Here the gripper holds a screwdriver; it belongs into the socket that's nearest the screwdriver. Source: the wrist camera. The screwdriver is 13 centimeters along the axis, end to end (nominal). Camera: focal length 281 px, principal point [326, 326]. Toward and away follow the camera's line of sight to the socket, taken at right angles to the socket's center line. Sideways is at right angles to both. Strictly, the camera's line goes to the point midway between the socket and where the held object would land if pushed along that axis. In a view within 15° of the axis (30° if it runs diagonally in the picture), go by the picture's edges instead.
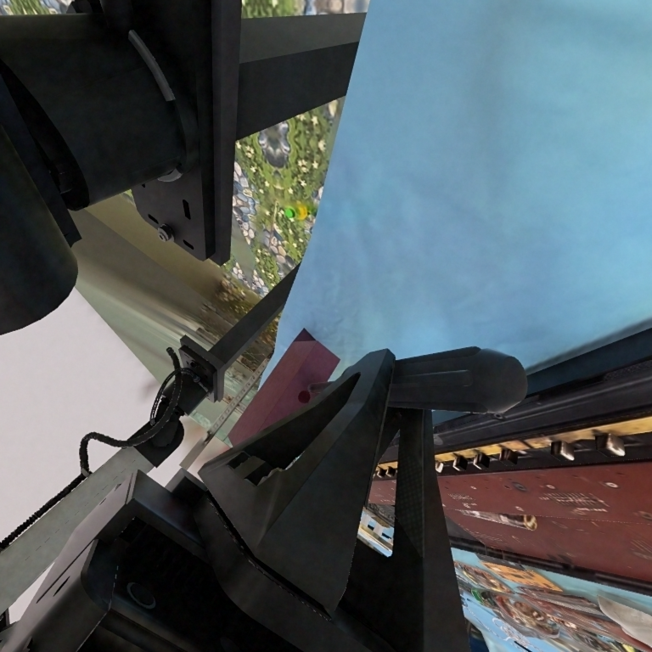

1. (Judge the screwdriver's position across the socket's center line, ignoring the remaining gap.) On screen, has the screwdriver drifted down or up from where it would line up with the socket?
Up
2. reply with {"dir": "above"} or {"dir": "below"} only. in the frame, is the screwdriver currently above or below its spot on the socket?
{"dir": "above"}
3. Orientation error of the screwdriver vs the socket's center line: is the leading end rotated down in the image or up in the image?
Down
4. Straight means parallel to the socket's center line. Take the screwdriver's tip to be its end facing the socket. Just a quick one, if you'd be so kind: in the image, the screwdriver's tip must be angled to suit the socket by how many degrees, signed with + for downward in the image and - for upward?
-8°
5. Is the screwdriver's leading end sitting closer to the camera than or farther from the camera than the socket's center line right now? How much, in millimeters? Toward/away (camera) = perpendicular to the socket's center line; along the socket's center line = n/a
1.8 mm farther
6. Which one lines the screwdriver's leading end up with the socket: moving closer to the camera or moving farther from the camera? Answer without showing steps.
Closer
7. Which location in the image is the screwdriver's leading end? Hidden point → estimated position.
[311, 388]
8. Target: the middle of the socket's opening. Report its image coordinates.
[304, 397]
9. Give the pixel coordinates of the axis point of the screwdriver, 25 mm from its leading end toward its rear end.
[329, 387]
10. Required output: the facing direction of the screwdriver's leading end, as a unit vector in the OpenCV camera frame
[-0.47, 0.21, 0.85]
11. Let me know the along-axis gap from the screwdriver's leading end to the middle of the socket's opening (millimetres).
1.7
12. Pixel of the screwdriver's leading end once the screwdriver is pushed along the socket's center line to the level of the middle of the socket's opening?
[310, 388]
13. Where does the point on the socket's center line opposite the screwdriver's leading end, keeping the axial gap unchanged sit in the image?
[305, 397]
